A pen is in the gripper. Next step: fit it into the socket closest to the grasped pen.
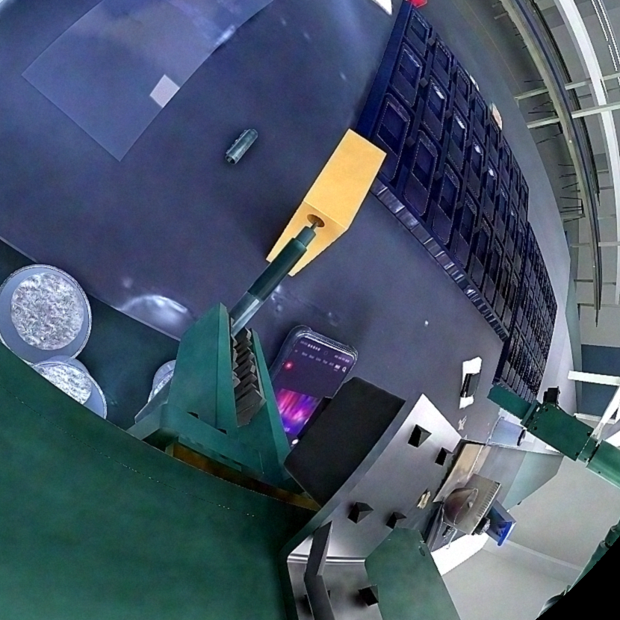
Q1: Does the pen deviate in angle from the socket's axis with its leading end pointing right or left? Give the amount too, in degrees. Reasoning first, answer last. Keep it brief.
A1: Leading end at [317, 222]
50 mm back along its center line: [247, 305]
If it were straight, that would be at [259, 313]
The difference has a component of 15.0 px left
At about 2.34 px/mm, that's 15.0 / 2.34 = 6.4 mm
Its back end leans asin(6.4 / 50) = 7° that way, so its leading end points right
So: 7° right
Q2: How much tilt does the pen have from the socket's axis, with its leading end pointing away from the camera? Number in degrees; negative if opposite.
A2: -7
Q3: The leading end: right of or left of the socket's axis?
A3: right
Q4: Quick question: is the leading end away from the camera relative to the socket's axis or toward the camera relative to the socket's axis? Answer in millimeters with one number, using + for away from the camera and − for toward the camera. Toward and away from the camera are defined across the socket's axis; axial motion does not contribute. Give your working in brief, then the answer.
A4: Leading end at [317, 222], socket at [315, 220]
Gap along the axis ≈ 5.1 mm
Pushed straight in, it lands at [322, 213]
Its miss has a component of 9.4 px toward the camera
Scale that way ≈ 0.97 px/mm
Offset = 9.4 / 0.97 = 9.7 mm
So: -9.7
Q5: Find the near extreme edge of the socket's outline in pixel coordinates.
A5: [318, 216]
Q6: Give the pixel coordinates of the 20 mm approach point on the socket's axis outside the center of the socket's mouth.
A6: [296, 252]
